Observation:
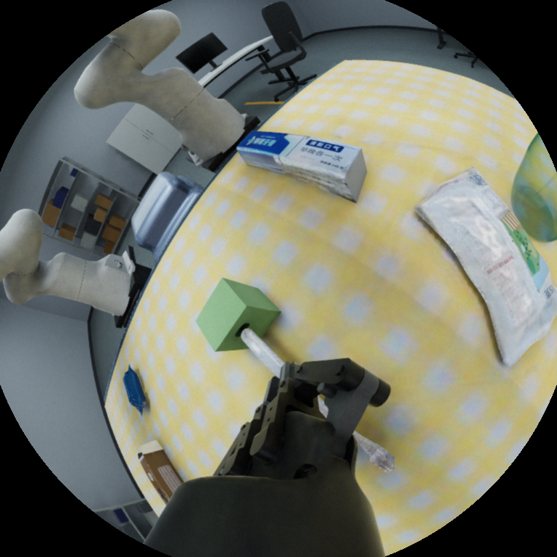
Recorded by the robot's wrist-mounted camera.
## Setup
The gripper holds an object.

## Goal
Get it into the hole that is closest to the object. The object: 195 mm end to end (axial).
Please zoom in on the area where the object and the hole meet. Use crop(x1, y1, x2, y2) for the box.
crop(190, 280, 290, 380)
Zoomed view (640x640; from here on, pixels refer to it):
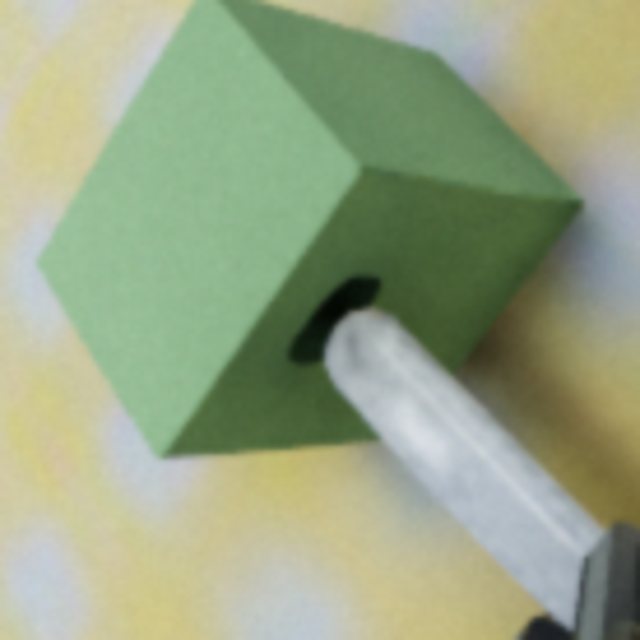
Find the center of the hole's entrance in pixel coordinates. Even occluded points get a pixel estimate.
(334, 321)
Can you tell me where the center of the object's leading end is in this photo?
(340, 323)
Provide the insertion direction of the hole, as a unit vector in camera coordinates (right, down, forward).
[-0.64, -0.56, 0.53]
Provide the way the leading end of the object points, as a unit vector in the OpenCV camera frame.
[-0.67, -0.57, 0.47]
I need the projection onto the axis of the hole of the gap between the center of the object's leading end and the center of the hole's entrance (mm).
1.0
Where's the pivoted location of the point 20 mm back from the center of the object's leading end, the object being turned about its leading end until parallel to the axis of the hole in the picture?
(415, 415)
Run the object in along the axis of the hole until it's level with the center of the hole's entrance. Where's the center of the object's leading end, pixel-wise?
(337, 319)
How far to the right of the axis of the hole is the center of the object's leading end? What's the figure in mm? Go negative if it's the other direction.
0.5
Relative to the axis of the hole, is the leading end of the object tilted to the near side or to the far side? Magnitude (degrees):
3 deg to the near side
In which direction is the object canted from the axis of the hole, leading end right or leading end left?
Left
